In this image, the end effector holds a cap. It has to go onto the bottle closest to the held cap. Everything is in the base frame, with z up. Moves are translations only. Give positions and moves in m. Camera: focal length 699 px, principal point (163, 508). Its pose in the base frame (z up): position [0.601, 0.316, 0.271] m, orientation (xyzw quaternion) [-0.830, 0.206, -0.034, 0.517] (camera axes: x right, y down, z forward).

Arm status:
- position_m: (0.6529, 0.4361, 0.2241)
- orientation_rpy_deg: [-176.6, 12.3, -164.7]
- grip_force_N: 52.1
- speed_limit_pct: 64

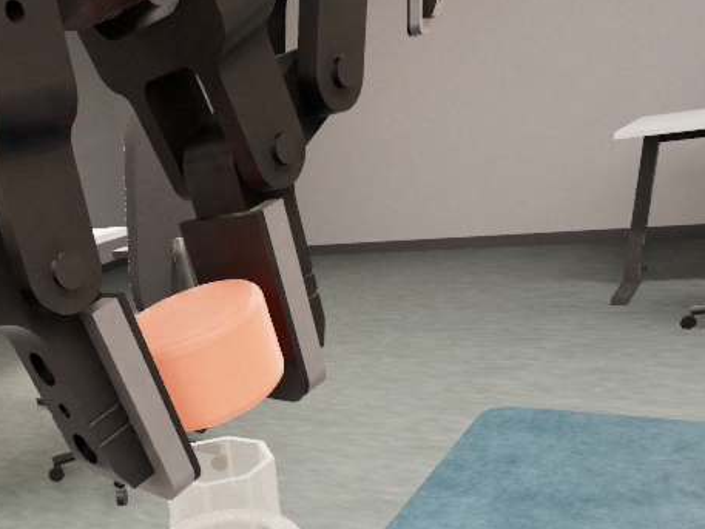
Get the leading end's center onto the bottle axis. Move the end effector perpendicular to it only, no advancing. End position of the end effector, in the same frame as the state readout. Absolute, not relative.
(0.6535, 0.4399, 0.2241)
